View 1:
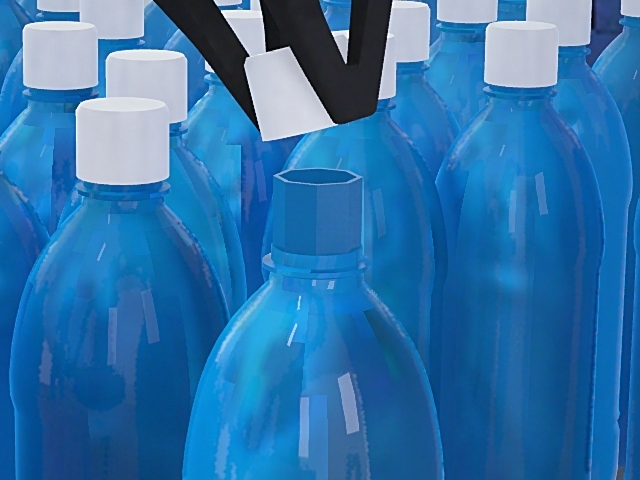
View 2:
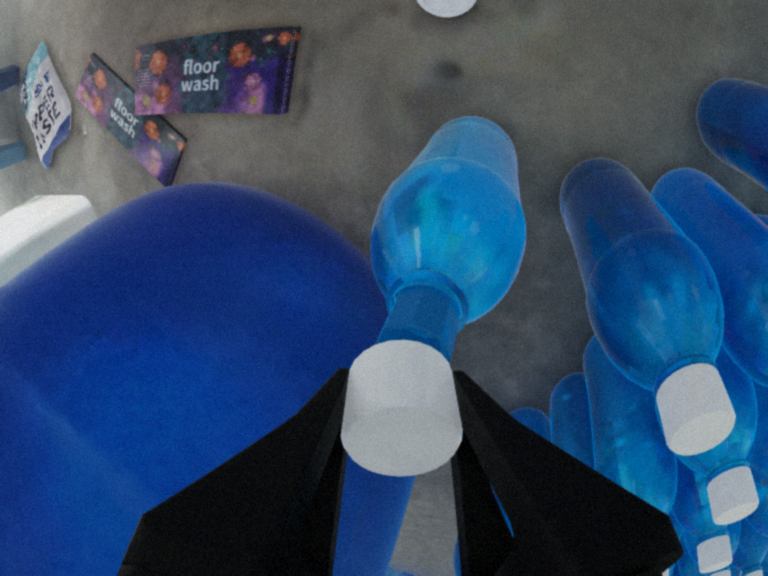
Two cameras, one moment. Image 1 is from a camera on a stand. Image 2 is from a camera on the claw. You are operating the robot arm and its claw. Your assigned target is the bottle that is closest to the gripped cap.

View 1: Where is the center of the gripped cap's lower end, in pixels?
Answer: (314, 127)

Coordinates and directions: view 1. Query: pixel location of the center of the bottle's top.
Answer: (317, 176)

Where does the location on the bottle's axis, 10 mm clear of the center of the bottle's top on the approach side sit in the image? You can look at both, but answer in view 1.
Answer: (318, 142)

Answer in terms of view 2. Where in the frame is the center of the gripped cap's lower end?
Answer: (400, 381)

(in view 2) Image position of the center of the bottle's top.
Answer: (412, 353)

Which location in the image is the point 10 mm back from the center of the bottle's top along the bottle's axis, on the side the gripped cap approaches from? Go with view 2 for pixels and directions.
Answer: (404, 375)

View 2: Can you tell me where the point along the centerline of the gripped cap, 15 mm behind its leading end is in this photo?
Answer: (401, 419)

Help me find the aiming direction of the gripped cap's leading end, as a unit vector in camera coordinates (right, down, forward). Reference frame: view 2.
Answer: [0.02, -0.48, 0.88]

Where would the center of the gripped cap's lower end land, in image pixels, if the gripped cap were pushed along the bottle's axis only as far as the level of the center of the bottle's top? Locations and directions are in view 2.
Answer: (411, 349)

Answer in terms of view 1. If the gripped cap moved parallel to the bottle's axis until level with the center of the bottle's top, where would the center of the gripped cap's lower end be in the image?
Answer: (314, 177)

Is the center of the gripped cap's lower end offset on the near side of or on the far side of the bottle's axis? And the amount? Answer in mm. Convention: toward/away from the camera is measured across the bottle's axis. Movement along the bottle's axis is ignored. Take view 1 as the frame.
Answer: 1 mm to the near side

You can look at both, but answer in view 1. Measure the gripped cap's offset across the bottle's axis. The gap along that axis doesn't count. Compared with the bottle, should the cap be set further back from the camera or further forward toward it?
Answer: Further back

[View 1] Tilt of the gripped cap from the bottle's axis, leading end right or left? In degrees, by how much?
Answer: 15° right

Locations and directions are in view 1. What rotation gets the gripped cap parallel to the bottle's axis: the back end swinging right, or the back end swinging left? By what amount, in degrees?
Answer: 15° right

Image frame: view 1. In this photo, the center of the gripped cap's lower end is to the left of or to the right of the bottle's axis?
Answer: left

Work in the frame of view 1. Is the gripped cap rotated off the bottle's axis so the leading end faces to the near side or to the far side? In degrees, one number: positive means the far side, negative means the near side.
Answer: -7

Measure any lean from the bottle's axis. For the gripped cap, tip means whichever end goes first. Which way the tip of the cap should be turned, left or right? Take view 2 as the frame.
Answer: It should be turned to the right.

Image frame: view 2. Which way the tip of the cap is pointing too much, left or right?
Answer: It points too much to the left.

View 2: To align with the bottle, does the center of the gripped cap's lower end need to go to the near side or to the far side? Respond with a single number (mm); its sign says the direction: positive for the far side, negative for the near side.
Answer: 2

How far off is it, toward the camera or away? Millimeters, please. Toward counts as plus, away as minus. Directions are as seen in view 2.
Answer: +2 mm

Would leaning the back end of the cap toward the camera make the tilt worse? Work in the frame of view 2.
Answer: Yes

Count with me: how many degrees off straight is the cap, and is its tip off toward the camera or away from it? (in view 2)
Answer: 9 degrees, away from the camera.
